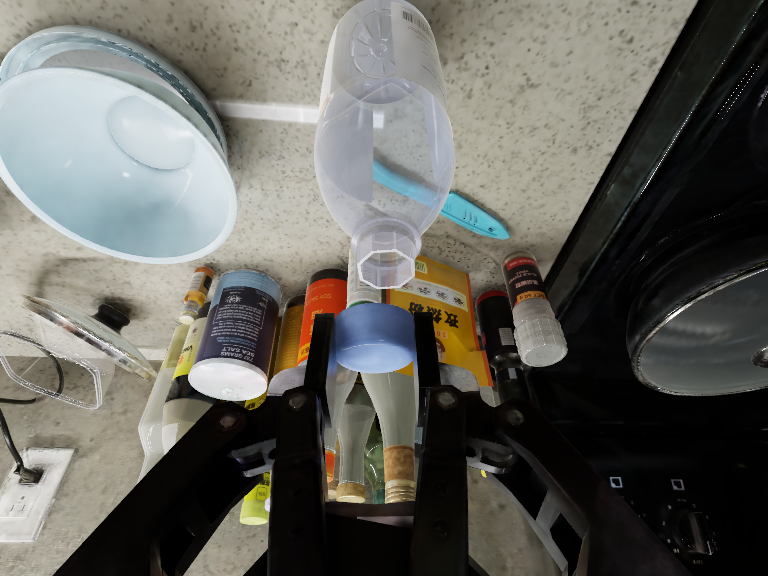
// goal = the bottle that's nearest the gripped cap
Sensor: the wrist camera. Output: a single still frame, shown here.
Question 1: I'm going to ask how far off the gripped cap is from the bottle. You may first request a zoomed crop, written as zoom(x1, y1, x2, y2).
zoom(270, 230, 470, 430)
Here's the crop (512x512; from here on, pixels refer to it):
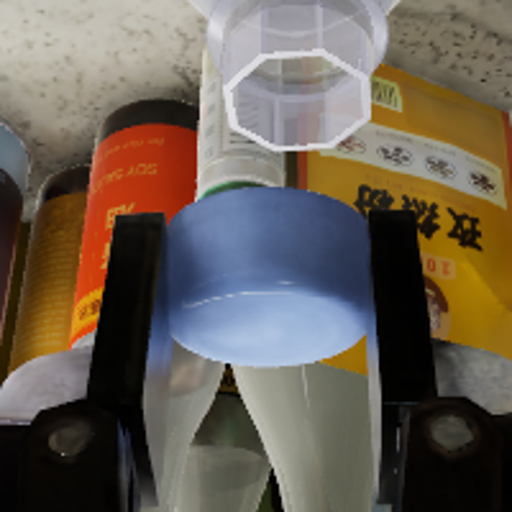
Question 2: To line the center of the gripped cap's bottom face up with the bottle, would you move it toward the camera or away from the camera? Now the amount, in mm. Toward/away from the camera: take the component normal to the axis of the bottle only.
0.2 mm away
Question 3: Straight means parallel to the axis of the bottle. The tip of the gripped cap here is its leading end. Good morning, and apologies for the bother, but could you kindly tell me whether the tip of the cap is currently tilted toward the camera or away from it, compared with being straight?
Toward
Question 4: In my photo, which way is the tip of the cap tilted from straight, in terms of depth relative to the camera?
Toward the camera
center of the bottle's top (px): [298, 103]
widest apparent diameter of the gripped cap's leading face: 207 px
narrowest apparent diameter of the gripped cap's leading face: 100 px
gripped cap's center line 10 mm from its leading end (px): [268, 297]
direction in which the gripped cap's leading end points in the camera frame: [-0.01, -0.84, 0.55]
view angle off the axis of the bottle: 46.9°
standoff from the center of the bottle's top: 29.0 mm
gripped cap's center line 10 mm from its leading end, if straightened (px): [267, 293]
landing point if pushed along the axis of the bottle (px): [268, 102]
